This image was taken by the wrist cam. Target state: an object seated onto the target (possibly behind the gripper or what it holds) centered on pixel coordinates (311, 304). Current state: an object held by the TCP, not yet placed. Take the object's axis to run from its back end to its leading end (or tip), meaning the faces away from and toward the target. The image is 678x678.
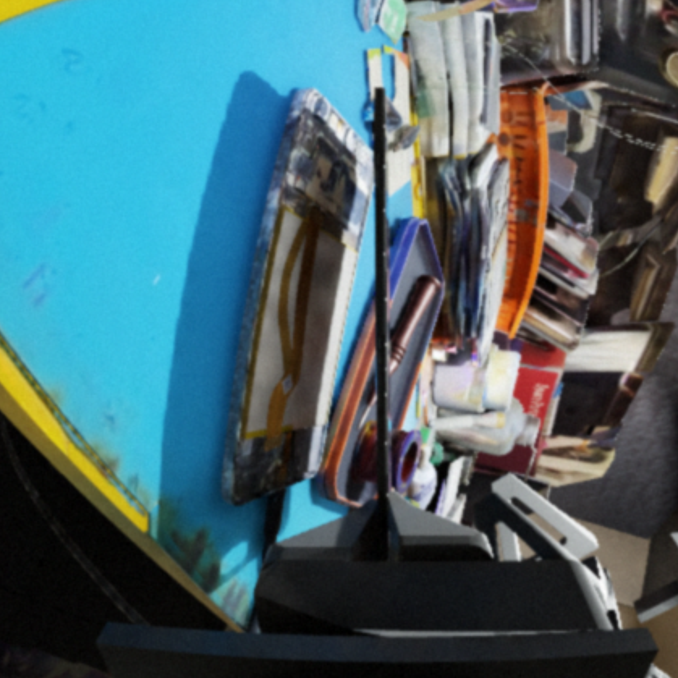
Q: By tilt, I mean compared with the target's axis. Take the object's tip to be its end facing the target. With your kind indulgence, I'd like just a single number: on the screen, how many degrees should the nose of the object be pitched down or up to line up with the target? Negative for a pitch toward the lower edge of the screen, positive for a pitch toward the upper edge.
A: +10°

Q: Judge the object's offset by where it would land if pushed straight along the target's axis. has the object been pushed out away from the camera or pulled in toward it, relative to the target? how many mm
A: pulled in toward the camera, 9 mm

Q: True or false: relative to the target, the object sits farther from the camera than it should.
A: False

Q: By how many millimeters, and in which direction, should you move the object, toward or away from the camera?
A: 9 mm away from the camera

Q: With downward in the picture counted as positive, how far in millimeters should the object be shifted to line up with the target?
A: -6 mm

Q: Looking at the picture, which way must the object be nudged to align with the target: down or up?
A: Up

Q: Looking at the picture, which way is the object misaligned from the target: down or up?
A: Down

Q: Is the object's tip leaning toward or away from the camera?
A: It's leaning toward the camera.

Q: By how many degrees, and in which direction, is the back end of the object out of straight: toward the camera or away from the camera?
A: 18°, away from the camera

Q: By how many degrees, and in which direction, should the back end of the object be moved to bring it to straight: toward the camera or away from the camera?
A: 18°, toward the camera
